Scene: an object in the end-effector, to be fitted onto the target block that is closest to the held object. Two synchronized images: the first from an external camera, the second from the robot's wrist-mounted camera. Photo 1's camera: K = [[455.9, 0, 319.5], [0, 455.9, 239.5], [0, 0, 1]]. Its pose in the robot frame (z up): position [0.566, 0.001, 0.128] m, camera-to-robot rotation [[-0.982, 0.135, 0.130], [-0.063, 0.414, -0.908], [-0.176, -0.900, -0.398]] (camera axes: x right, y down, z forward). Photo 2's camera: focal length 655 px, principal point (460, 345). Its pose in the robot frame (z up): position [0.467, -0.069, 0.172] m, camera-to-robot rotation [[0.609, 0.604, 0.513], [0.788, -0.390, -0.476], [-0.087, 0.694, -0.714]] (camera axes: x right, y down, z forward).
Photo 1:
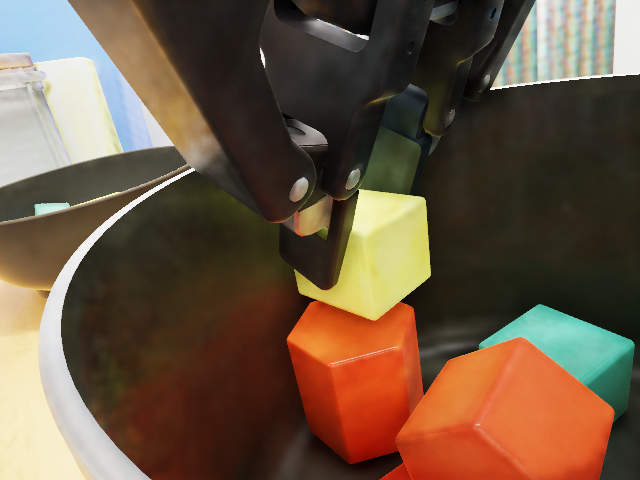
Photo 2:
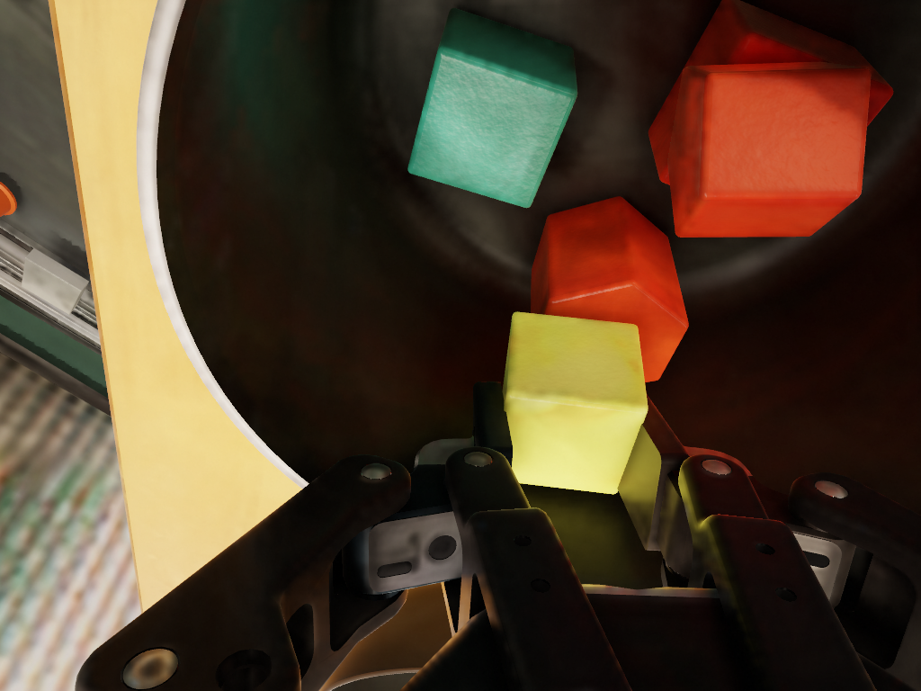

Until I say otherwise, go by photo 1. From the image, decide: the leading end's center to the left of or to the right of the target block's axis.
Right
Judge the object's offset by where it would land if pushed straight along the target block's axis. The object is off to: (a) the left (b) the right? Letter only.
b
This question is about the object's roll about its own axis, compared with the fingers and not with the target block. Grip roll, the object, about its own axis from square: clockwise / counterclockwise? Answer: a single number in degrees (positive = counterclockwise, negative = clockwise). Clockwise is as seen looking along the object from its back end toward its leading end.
0
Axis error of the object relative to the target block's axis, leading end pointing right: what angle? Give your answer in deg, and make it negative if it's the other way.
-1
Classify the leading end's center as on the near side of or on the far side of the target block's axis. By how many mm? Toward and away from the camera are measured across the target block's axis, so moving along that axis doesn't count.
Far side, 9.2 mm
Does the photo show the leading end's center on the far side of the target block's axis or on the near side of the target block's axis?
Far side
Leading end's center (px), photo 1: (364, 286)
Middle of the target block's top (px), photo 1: (350, 321)
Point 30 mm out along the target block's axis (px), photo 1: (335, 236)
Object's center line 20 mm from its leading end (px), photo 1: (356, 230)
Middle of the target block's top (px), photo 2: (607, 343)
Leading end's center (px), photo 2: (565, 362)
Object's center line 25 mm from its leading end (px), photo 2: (565, 438)
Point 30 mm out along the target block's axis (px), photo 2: (616, 432)
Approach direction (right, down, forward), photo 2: [0.09, -0.69, 0.71]
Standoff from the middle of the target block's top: 6.8 mm
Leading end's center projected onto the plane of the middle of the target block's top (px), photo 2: (564, 344)
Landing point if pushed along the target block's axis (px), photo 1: (367, 303)
